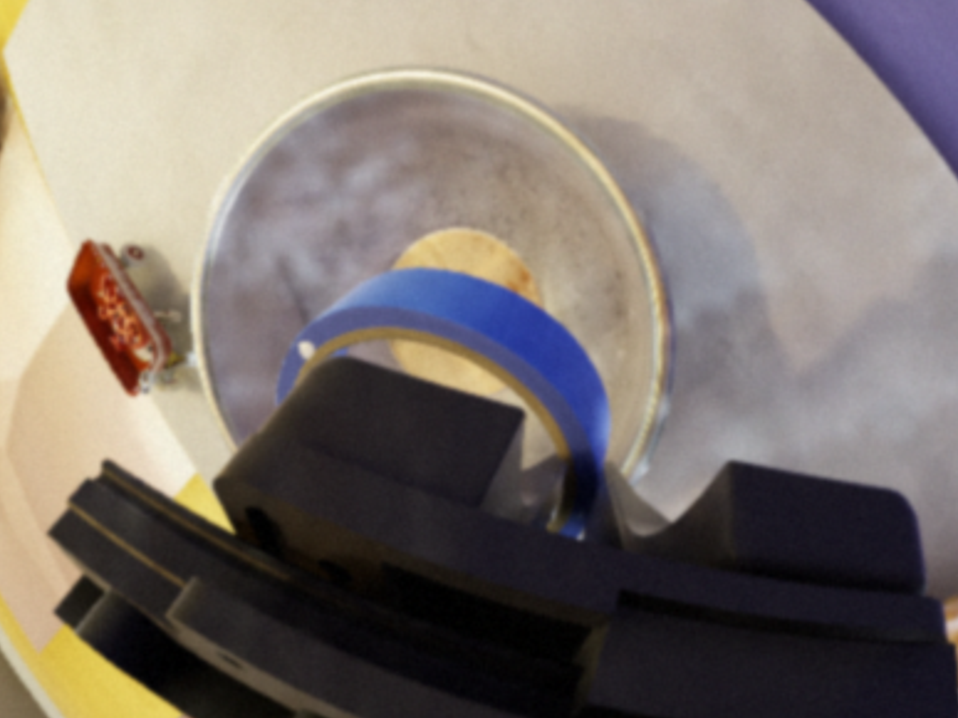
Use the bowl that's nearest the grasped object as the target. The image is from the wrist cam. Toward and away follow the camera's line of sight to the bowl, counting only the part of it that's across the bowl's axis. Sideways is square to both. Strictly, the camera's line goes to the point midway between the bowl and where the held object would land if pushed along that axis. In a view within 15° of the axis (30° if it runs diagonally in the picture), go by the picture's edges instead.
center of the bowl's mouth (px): [387, 346]
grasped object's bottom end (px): [451, 414]
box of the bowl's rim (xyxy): [201, 82, 657, 575]
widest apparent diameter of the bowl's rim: 501 px
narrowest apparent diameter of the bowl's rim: 446 px
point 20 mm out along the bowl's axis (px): [359, 357]
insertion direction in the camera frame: [0.33, -0.04, 0.94]
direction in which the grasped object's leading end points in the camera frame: [0.32, -0.33, 0.89]
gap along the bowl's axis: 23.6 mm
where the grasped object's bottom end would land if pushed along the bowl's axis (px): [476, 393]

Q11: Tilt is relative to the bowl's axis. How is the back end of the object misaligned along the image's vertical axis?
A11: Tilted down

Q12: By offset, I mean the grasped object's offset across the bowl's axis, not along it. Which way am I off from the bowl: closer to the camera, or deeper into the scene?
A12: Closer to the camera.

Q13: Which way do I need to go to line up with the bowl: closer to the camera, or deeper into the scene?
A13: Deeper into the scene.

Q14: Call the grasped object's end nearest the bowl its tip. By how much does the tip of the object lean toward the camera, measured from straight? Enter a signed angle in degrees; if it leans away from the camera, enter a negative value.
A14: 9.9°

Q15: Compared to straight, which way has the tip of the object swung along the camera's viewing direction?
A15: Toward the camera
